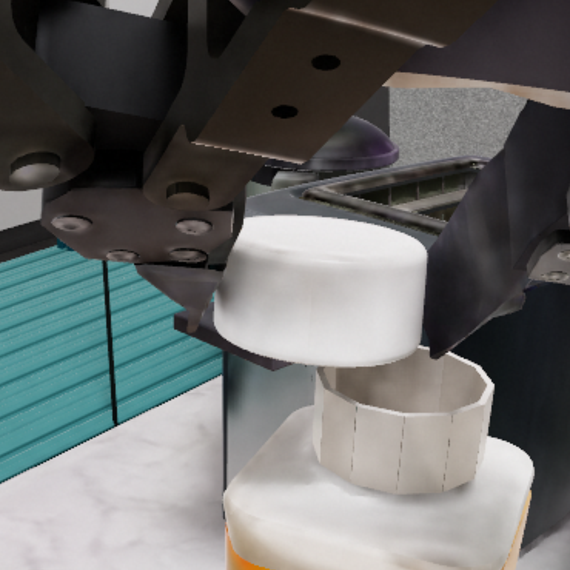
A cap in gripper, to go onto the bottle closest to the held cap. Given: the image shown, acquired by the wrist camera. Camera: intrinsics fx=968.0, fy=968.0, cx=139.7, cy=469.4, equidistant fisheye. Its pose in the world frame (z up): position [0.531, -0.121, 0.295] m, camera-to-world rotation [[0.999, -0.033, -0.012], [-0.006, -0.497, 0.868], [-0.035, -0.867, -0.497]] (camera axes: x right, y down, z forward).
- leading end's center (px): [316, 333]
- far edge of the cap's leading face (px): [322, 306]
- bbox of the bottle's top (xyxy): [317, 343, 493, 416]
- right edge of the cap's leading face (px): [420, 346]
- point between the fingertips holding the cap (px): [315, 298]
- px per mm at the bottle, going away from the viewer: 2.0
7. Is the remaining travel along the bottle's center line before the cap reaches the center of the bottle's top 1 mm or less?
no
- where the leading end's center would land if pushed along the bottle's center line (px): [315, 370]
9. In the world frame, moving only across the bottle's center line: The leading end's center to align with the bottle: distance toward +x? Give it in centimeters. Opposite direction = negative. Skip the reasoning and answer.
1.83
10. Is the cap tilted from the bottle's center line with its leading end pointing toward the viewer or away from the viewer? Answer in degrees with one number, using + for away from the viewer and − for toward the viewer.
-4.7
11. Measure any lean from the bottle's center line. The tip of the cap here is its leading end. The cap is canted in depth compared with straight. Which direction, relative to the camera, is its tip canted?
Toward the camera
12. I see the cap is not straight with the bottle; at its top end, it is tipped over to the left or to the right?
It is tipped to the right.
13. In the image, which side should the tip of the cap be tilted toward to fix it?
Right
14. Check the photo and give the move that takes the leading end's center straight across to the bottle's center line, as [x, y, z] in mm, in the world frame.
[18.3, -3.9, 0.0]
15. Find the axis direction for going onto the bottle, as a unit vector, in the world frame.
[0.00, 0.00, -1.00]
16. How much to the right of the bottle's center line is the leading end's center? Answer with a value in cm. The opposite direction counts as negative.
-1.87
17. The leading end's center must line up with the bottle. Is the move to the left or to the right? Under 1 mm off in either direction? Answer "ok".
right
